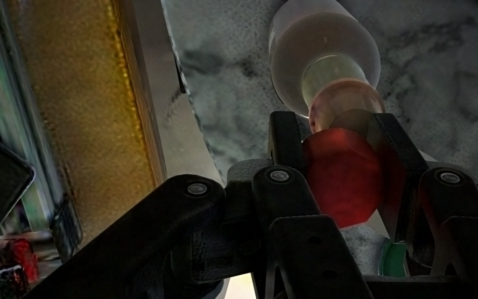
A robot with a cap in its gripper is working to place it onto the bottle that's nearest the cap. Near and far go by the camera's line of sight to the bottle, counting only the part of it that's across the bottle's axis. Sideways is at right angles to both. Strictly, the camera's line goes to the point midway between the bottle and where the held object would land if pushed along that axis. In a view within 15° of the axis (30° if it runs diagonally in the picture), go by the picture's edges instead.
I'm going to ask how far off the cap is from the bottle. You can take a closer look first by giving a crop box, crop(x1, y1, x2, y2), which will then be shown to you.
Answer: crop(220, 50, 410, 240)
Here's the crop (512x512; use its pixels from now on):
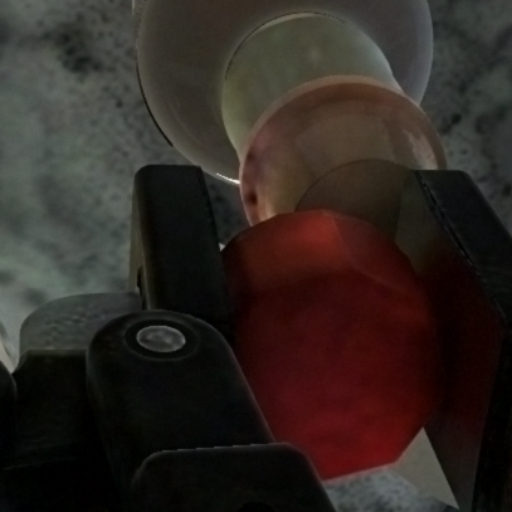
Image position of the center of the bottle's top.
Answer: (367, 233)
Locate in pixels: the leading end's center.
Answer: (303, 312)
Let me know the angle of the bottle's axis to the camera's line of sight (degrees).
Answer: 23
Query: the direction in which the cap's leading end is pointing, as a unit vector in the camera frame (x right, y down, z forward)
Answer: [-0.01, -0.46, 0.89]
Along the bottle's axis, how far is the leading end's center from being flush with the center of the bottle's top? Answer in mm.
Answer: 15.0 mm
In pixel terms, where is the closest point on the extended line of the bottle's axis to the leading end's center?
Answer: (390, 283)
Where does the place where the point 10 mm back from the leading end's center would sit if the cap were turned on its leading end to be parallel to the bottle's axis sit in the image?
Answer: (315, 352)
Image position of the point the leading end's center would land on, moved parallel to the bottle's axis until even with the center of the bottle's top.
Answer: (288, 261)
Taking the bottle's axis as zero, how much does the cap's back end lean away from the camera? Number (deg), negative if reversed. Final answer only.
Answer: +6
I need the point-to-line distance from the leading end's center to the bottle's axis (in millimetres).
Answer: 9.6
